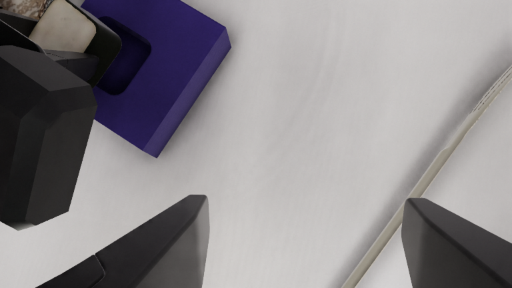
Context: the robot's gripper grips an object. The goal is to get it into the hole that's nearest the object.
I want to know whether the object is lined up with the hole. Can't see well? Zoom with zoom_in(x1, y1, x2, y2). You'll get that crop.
zoom_in(0, 0, 220, 220)
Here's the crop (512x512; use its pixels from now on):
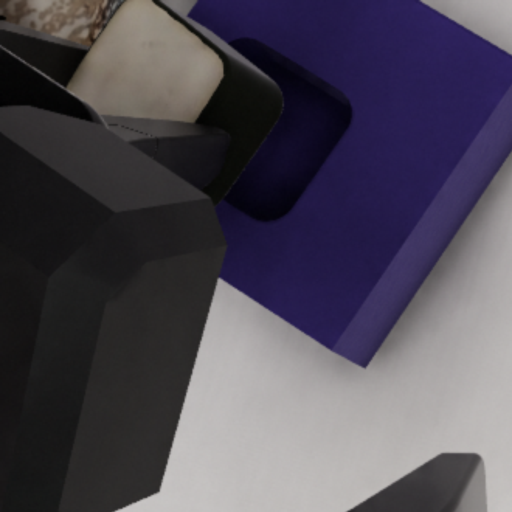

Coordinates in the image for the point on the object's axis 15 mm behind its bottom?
[163, 101]

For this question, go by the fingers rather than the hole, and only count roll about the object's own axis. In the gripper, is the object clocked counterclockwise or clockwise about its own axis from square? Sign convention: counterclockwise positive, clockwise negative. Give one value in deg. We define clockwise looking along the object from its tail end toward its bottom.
-5.8

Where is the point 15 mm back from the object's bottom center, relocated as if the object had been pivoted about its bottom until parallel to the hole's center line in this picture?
[177, 98]

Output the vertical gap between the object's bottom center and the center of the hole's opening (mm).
9.1

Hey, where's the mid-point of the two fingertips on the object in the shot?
[153, 110]

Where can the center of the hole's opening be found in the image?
[255, 128]

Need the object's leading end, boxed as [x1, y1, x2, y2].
[112, 18, 297, 225]

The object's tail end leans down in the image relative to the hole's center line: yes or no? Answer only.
yes

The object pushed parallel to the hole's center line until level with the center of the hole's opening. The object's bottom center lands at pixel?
[215, 132]

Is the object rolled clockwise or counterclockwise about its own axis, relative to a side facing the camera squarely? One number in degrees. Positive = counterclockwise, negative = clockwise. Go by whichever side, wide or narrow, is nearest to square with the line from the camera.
-11.3

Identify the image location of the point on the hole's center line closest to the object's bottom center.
[243, 115]

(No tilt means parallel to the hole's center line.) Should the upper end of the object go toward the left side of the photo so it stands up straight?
No

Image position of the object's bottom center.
[202, 120]

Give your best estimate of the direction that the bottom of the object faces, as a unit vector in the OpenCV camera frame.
[0.31, 0.13, 0.94]

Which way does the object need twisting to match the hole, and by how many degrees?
Counterclockwise, 6.5°

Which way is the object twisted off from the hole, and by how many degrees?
Clockwise, 6.5°
